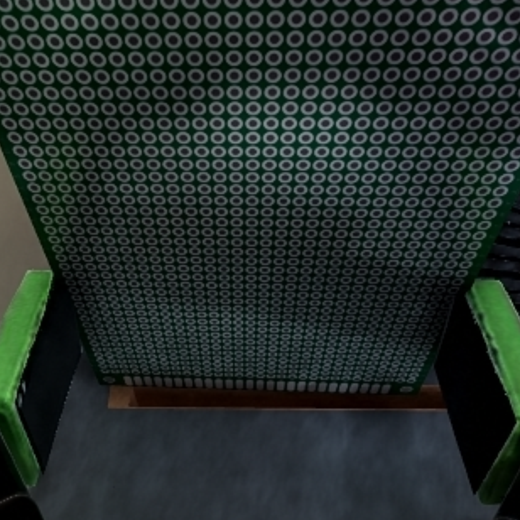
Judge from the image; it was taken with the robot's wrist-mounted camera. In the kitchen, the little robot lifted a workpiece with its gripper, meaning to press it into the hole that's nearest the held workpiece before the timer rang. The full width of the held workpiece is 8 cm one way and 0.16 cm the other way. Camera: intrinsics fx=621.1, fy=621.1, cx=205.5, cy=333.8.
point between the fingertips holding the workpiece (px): [256, 286]

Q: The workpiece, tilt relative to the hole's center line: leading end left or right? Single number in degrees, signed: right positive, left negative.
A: -1
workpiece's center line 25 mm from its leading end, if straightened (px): [254, 334]
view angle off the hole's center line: 27°

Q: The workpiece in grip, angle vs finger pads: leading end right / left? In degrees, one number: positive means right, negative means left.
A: 1
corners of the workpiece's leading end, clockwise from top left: [100, 379], [415, 390], [416, 395], [99, 385]
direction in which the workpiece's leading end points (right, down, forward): [0.05, 0.54, 0.84]
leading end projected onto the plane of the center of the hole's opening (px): [254, 390]

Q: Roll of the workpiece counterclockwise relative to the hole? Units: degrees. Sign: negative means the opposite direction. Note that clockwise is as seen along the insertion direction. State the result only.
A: -1

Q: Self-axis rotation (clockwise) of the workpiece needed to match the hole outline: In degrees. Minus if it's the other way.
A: -1

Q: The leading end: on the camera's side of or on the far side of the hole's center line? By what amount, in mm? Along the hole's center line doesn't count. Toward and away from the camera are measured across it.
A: 1.2 mm to the far side
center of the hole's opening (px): [295, 397]
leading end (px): [254, 387]
